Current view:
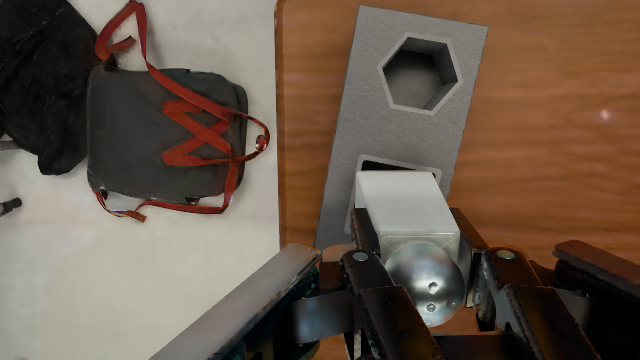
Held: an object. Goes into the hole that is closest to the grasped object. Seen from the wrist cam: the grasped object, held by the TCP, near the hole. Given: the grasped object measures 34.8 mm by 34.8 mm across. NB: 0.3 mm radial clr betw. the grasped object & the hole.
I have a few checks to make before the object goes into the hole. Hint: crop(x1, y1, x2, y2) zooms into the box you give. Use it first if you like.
crop(240, 80, 520, 360)
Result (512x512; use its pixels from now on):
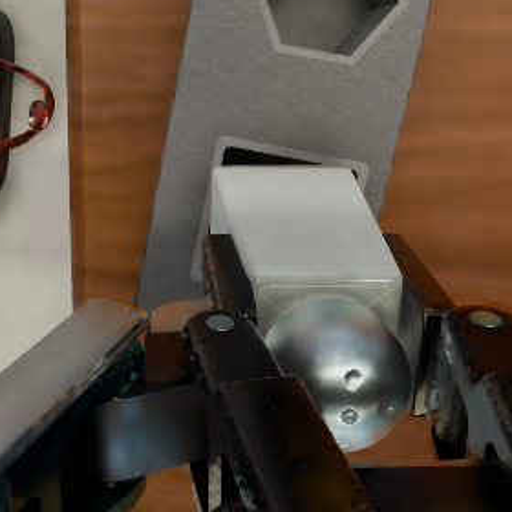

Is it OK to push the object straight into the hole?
No. Tilt the object's back end 5° to the left and 10° toward the top of the picture, pivoting on its leading end. Turn it 10° clockwise, as seen from its back end. Then guide it straight in.
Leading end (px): (277, 227)
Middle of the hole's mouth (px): (277, 222)
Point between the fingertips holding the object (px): (299, 273)
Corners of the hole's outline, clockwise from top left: (225, 145), (359, 171), (329, 298), (199, 272)
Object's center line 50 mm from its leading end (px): (314, 326)
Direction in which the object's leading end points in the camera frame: [0.01, -0.33, 0.94]
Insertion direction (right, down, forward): [0.10, -0.16, 0.98]

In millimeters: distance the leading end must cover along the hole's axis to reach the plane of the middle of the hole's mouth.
Can't tell exactly when looking along the axis: about 0 to 12 mm. A look from the side would settle it.
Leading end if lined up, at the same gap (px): (279, 227)
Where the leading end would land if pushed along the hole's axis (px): (276, 223)
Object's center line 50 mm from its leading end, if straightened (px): (295, 284)
